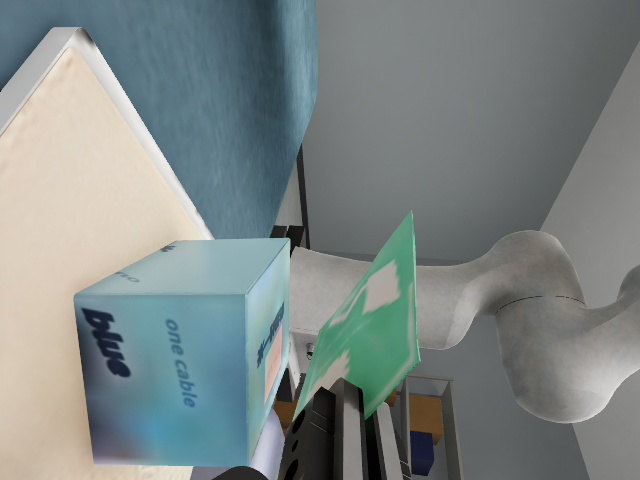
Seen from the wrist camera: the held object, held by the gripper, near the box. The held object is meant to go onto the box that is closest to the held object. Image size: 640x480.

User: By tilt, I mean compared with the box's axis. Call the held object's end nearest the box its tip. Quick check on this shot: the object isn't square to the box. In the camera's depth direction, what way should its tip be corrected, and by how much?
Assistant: Away from the camera, 16°

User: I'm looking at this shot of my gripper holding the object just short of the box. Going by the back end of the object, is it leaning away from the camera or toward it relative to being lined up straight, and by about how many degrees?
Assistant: Away from the camera, 16°

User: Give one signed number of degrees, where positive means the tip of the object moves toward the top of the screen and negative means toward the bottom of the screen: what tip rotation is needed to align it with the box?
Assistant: -23

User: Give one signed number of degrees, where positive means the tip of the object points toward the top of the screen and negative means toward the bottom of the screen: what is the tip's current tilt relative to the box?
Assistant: 23

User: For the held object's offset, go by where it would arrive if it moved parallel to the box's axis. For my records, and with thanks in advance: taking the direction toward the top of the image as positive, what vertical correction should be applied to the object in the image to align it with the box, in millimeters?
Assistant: -3.7 mm

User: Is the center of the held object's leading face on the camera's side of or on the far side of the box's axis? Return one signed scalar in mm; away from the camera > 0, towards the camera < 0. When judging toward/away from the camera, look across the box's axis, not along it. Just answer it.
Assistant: -16.7

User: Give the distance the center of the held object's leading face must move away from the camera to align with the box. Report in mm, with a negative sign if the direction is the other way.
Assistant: 16.7

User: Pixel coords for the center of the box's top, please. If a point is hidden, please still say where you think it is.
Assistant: (273, 335)

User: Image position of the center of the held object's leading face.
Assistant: (336, 332)

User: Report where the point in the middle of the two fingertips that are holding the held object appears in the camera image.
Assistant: (345, 427)

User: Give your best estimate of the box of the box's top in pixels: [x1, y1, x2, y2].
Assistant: [246, 237, 291, 469]

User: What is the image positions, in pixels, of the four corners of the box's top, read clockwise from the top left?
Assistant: (291, 237), (289, 361), (249, 469), (246, 291)

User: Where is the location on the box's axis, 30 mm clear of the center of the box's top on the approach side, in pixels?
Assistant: (338, 341)

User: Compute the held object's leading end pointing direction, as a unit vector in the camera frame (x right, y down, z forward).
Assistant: [-0.86, -0.50, -0.05]

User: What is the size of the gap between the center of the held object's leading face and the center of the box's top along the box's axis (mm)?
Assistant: 29.7

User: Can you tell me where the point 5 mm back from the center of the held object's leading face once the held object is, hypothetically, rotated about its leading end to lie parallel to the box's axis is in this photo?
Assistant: (348, 333)

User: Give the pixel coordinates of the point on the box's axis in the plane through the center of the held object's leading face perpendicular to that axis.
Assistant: (337, 341)

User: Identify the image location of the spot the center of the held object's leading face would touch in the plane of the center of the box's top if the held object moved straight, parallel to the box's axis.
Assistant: (265, 326)
